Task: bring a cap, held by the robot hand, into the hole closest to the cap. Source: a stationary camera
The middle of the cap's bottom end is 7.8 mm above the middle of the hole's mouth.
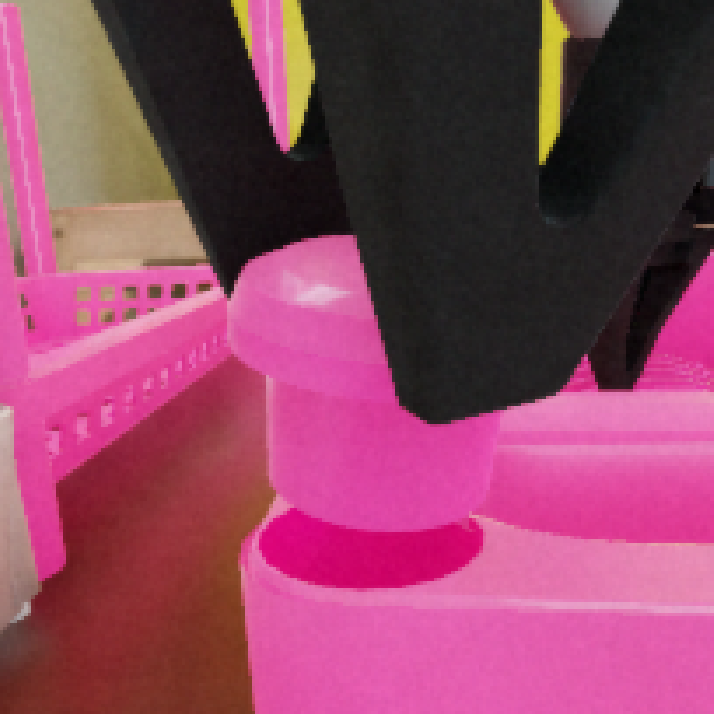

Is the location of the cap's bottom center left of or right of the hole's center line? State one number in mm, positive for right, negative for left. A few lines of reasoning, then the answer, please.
Bottom at (377,471), hole at (369,535)
Gap along the axis ≈ 7.8 mm
Pushed straight in, it lands at (379,542)
Its miss has a component of 9.5 px right
Scale that way ≈ 9.55 px/mm
Offset = 9.5 / 9.55 = 1.0 mm
Answer: 1.0

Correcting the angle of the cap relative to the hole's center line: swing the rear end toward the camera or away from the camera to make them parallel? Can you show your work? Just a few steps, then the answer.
If it were straight, the cap would be seen about 71° from end-on
It's seen about 62° from end-on
Its rear end leans 71 - 62 = 9° toward the camera, so its bottom points away from the camera
Answer: Away

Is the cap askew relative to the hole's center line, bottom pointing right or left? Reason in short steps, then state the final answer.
Bottom at (377,471)
10 mm back along its center line: (385,379)
If it were straight, that would be at (374,374)
The difference has a component of 10.6 px right
At about 10.46 px/mm, that's 10.6 / 10.46 = 1.0 mm
Its rear end leans asin(1.0 / 10) = 6° that way, so its bottom points left
Answer: Left

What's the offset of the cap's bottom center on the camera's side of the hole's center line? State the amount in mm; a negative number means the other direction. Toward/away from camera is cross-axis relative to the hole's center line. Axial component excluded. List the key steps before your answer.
Bottom at (377,471), hole at (369,535)
Gap along the axis ≈ 7.8 mm
Pushed straight in, it lands at (379,542)
Its miss has a component of 7.1 px toward the camera
Scale that way ≈ 3.94 px/mm
Offset = 7.1 / 3.94 = 1.8 mm
Answer: 1.8

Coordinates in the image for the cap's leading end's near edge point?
(378,531)

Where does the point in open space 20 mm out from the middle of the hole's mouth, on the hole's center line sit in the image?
(363,349)
